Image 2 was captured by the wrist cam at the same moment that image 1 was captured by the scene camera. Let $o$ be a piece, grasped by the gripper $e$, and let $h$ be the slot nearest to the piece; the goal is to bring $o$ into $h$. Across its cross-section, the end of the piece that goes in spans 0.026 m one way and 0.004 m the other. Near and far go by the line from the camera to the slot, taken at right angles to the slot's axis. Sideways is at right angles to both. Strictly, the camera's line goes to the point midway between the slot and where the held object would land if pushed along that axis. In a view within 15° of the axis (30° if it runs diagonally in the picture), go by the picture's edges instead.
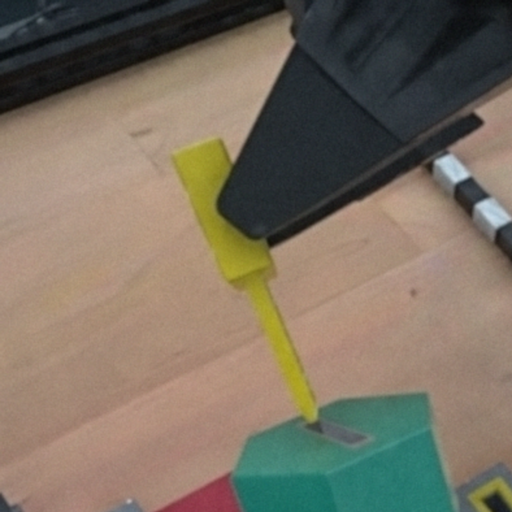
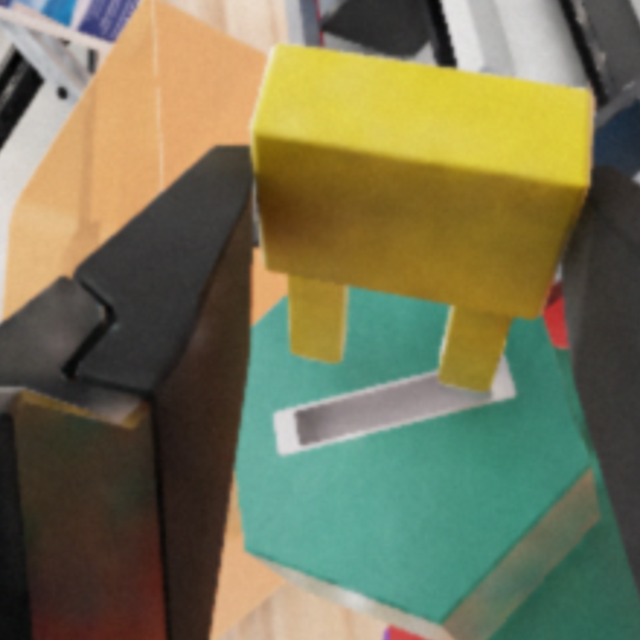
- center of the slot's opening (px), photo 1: (333, 431)
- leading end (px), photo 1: (314, 418)
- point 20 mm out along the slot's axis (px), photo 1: (307, 349)
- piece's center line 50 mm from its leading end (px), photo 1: (223, 206)
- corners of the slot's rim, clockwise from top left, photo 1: (300, 426), (318, 419), (369, 437), (350, 445)
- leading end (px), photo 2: (389, 369)
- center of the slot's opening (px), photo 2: (391, 404)
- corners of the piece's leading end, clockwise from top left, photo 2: (300, 342), (483, 378), (481, 396), (297, 360)
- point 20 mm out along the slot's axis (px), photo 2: (360, 353)
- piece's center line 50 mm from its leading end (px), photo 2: (415, 171)
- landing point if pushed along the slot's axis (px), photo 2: (395, 379)
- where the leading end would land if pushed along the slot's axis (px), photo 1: (319, 435)

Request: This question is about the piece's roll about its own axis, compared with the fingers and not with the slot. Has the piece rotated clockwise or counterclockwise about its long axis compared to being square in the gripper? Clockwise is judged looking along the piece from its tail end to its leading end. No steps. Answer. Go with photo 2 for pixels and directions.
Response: clockwise

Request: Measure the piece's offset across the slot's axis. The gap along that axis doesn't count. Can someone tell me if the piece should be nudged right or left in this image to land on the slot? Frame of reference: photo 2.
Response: It should be nudged left.

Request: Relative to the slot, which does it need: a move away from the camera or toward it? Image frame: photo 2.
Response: toward

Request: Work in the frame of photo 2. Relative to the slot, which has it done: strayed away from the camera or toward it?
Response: away

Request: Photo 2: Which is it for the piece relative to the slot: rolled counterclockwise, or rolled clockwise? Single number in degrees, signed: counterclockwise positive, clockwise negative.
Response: -21

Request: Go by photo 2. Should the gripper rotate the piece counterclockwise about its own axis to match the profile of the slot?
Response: yes

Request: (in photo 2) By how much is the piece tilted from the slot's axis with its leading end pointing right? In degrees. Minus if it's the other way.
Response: -13
